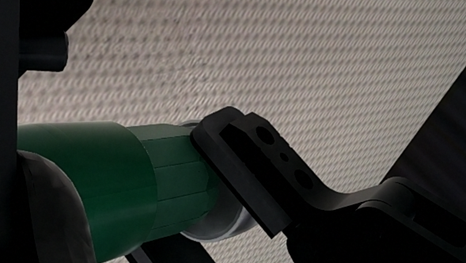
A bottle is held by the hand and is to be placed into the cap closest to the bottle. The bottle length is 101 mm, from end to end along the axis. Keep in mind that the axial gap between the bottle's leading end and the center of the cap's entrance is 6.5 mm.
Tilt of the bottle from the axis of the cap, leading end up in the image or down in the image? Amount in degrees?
0°

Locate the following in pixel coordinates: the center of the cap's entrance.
(197, 181)

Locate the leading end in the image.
(182, 174)

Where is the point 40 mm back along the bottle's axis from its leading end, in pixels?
(85, 192)

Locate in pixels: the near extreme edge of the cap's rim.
(241, 172)

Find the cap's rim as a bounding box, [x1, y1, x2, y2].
[157, 126, 242, 236]

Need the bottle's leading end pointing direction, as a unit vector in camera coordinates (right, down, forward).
[0.67, 0.00, 0.74]

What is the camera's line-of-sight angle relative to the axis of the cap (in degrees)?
40°

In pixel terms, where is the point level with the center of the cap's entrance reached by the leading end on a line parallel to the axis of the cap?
(196, 172)
